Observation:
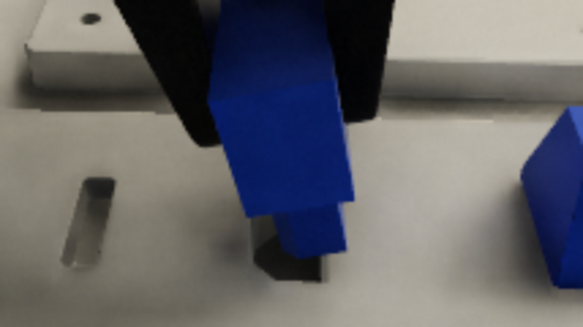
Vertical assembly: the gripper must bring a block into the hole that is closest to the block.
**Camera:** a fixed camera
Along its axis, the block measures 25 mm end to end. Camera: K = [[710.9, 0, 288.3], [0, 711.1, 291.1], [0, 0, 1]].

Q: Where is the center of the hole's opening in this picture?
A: [289, 227]
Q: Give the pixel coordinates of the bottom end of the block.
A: [312, 211]
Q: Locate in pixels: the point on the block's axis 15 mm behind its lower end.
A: [290, 116]
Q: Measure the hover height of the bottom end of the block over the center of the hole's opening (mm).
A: 2.7
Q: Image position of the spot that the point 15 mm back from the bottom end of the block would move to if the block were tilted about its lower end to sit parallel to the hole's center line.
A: [319, 117]
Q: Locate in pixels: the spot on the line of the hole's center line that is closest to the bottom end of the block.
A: [289, 213]
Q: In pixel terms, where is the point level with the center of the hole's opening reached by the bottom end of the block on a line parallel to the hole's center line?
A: [311, 225]
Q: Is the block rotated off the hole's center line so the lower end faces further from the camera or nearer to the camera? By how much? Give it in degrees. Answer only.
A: 2° nearer
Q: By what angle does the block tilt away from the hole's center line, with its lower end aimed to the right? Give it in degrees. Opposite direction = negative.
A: 13
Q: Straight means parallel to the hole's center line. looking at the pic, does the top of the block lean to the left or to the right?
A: left
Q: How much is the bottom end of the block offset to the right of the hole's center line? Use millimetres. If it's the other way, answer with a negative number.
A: 3.0
